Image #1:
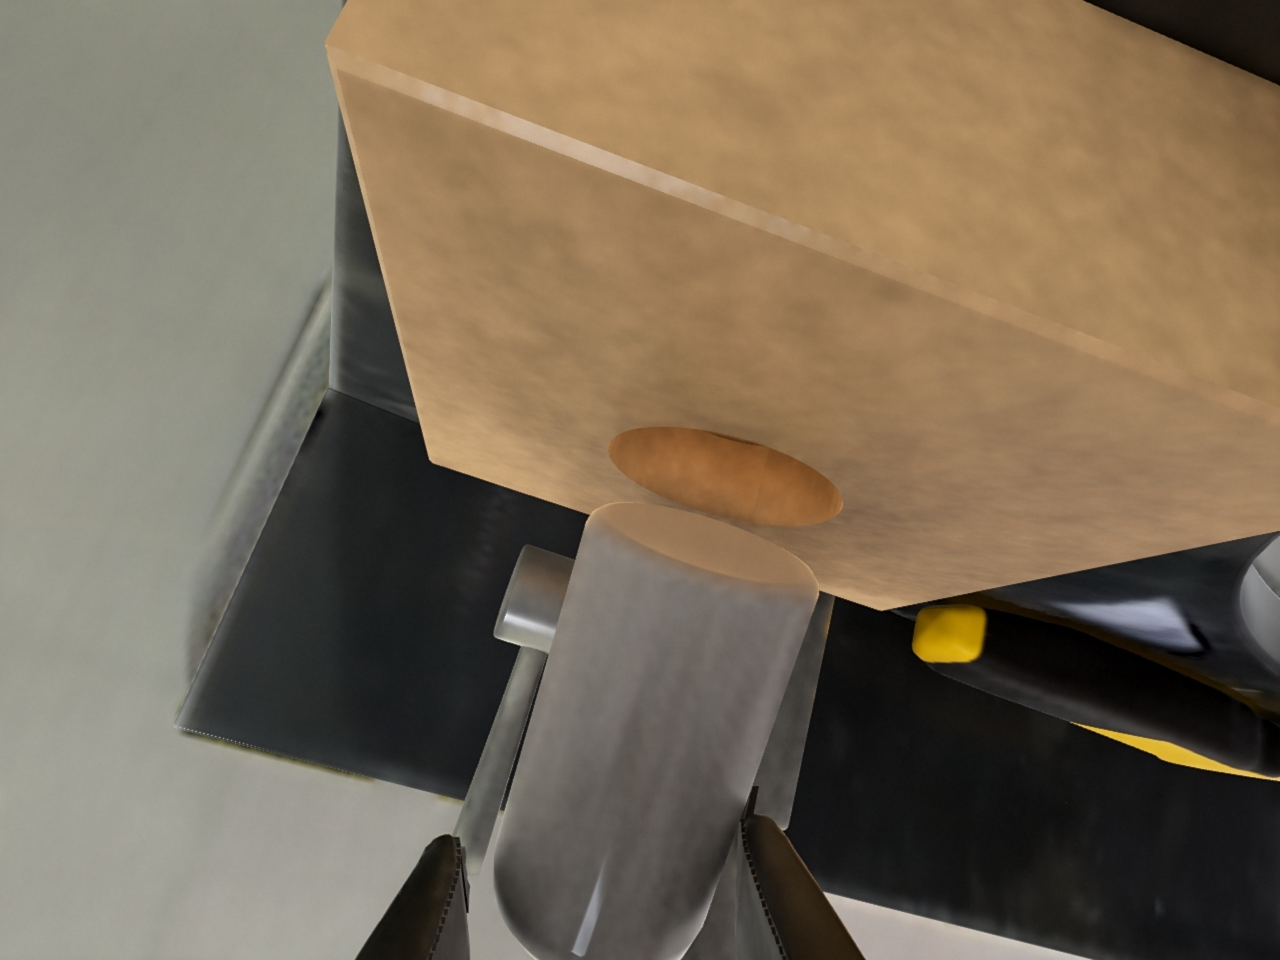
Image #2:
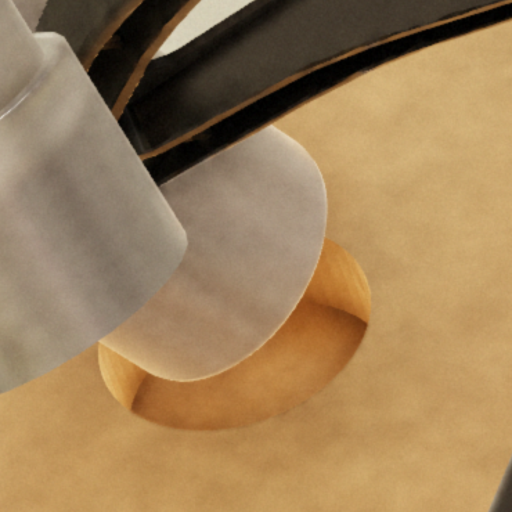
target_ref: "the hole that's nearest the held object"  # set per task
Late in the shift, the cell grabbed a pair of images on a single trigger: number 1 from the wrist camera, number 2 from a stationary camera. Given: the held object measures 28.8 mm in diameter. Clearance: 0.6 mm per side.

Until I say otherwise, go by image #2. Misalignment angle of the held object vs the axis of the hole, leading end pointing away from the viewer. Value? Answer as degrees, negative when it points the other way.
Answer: 2
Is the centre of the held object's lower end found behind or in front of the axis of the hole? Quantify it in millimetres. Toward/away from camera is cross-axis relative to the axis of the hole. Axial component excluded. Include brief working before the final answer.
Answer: Image #2: leading end at (231, 263), hole at (233, 326)
Image #1: leading end at (706, 539), hole at (722, 481)
Let g be the gap along the axis, d the offset away from image #2's camera, and s the offset to the right in image #2
s ≈ 2.1 mm
In image #2 it looks 6.3 mm out along the axis: 0.73 g + 0.68 d = 6.3
In image #1 it looks 0.0 mm across the axis (right is positive): -0.99 d + 0.15 s = 0.0
Solving: g = 8.3 mm, d = 0.3 mm
Answer: behind, 0.3 mm
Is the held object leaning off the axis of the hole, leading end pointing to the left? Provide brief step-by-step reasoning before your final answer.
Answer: Leading end at (231, 263)
10 mm back along its center line: (167, 222)
If it were straight, that would be at (207, 196)
The difference has a component of 46.0 px to the left
At about 9.61 px/mm, that's 46.0 / 9.61 = 4.8 mm
Its back end leans asin(4.8 / 10) = 29° that way, so its leading end points to the right
Answer: no
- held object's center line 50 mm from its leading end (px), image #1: (595, 890)
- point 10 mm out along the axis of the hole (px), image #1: (702, 556)
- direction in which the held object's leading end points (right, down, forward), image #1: [0.28, -0.94, -0.19]
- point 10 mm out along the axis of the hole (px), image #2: (209, 261)
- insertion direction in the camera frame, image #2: [0.28, 0.69, 0.67]
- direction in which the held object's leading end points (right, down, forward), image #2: [0.69, 0.42, 0.58]
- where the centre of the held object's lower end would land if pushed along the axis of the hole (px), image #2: (251, 317)
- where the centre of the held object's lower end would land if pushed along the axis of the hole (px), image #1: (723, 475)
